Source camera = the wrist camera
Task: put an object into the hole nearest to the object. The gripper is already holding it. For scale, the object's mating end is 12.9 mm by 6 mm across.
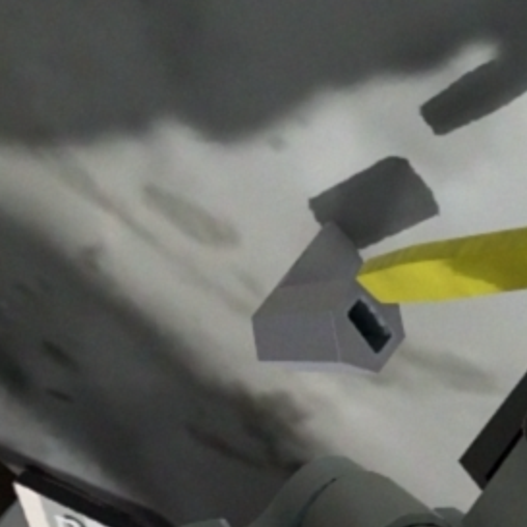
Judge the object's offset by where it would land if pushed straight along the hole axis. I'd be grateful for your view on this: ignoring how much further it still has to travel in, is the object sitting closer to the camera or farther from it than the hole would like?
closer
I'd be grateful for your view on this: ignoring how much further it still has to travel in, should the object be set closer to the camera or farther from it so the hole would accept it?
farther
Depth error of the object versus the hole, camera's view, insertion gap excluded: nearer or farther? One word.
nearer
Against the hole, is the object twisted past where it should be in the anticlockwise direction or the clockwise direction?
anticlockwise
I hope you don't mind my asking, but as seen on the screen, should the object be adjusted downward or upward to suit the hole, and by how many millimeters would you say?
Downward, 10 mm
